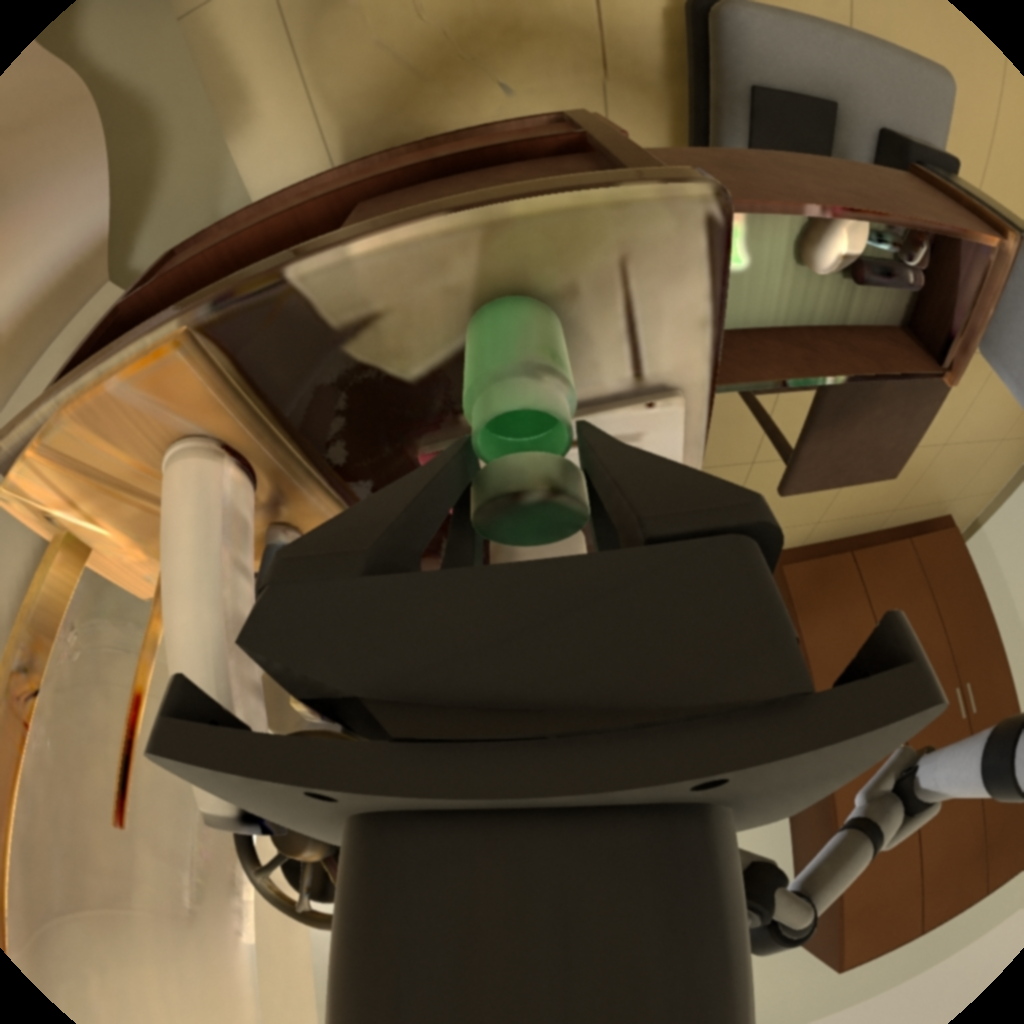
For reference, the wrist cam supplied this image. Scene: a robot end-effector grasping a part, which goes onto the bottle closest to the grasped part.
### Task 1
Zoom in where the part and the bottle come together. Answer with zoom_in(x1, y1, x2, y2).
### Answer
zoom_in(410, 330, 630, 550)
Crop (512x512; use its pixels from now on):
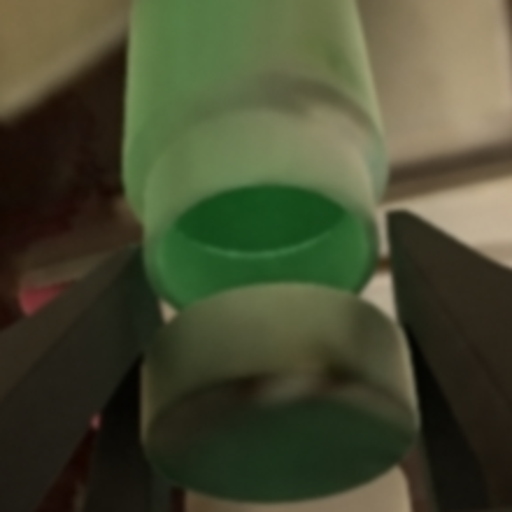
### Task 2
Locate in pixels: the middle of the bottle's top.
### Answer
[263, 263]
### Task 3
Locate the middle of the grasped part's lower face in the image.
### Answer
[275, 360]
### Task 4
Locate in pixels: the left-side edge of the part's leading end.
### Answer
[144, 370]
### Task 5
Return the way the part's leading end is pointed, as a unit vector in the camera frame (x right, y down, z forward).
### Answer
[-0.04, -0.87, 0.50]
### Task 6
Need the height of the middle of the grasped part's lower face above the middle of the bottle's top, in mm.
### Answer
3
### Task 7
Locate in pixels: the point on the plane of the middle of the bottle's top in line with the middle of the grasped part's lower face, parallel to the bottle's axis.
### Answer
[273, 336]
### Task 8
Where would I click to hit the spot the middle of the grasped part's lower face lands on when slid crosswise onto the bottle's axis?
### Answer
[265, 287]
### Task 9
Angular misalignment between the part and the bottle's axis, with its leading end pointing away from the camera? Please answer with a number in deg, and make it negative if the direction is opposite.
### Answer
-4
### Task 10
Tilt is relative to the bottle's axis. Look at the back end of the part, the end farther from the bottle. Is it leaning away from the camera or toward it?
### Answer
Away
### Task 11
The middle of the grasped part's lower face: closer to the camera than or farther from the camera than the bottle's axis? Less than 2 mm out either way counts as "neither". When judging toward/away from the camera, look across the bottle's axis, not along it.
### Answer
Farther
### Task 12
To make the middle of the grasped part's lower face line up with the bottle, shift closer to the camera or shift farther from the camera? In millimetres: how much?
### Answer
12 mm closer
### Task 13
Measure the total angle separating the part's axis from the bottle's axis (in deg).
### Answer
4
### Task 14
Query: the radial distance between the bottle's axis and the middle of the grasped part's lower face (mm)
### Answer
13
